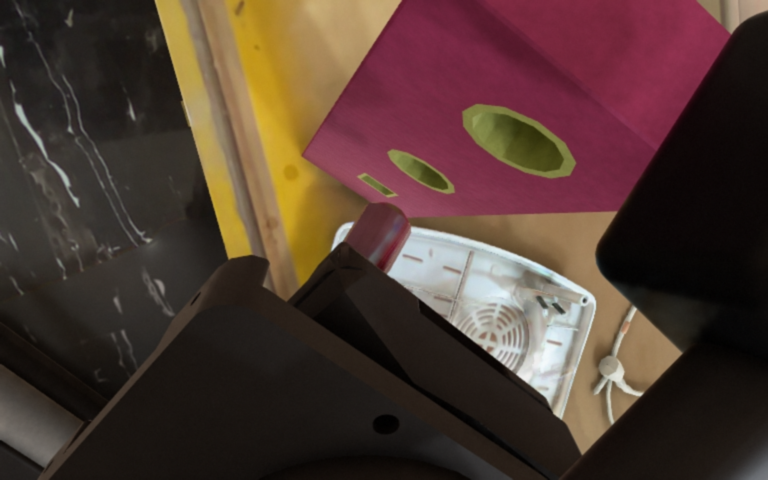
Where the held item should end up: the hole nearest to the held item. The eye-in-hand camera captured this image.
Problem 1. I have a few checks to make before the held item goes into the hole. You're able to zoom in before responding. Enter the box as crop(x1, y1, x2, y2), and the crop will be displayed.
crop(340, 90, 510, 260)
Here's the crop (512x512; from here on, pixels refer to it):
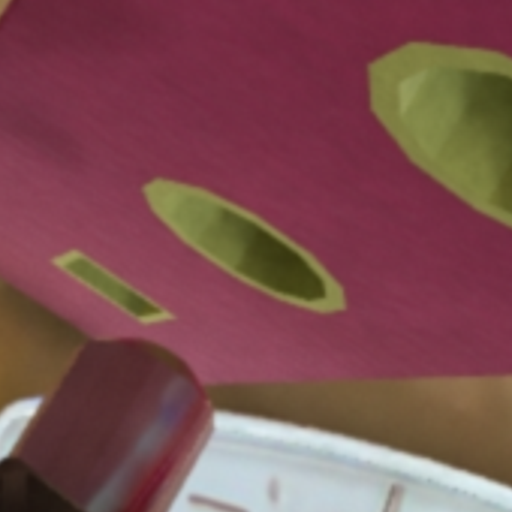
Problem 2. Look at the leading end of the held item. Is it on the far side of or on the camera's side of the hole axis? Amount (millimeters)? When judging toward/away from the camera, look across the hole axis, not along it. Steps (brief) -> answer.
Leading end at x=158, y=366, hole at x=243, y=248
Gap along the axis ≈ 20.9 mm
Pushed straight in, it lands at x=239, y=232
Its miss has a component of 11.0 px towards the camera
Scale that way ≈ 2.0 px/mm
Offset = 11.0 / 2.0 = 5.5 mm
So: 5.5 mm to the camera's side
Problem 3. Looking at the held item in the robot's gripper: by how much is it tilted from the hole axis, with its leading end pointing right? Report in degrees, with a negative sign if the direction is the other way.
-1
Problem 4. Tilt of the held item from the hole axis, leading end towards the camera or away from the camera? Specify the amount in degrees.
16 degrees away
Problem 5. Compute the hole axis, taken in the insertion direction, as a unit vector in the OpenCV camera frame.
[0.52, -0.85, 0.10]
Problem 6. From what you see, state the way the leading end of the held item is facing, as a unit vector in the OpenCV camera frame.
[0.47, -0.80, 0.37]
